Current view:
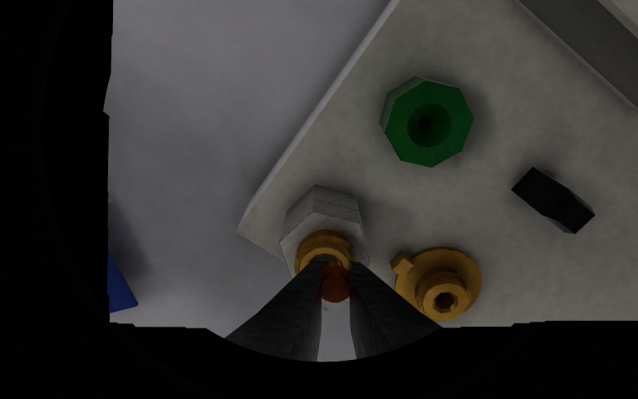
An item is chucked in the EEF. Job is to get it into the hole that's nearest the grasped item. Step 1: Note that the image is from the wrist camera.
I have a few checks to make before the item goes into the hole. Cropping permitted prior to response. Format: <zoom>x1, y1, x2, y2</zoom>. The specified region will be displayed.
<zoom>290, 200, 390, 300</zoom>
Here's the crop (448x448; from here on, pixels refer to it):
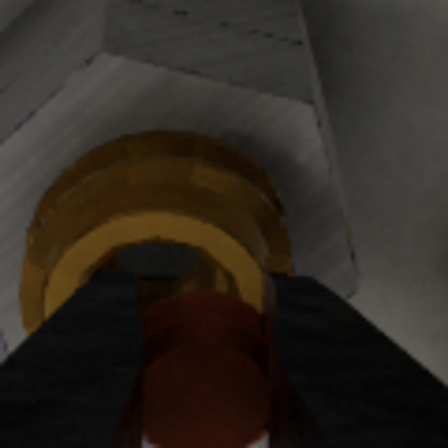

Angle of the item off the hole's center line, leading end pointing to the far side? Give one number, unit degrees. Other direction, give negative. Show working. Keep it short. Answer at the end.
Leading end at (200, 350)
10 mm back along its center line: (204, 425)
If it were straight, that would be at (203, 427)
The difference has a component of 2.3 px to the near side
At about 11.84 px/mm, that's 2.3 / 11.84 = 0.2 mm
Its back end leans asin(0.2 / 10) = 1° that way, so its leading end points to the far side
Final answer: +1

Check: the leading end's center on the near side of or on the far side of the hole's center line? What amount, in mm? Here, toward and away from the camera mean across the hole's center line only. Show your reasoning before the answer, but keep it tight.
Leading end at (200, 350), hole at (157, 314)
Gap along the axis ≈ 14.5 mm
Pushed straight in, it lands at (198, 255)
Its miss has a component of 58.9 px to the near side
Scale that way ≈ 10.32 px/mm
Offset = 58.9 / 10.32 = 5.7 mm
Final answer: 5.7 mm to the near side
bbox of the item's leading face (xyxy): [122, 281, 279, 417]
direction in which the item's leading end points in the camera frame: [0.01, -0.35, 0.94]
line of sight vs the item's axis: 32°
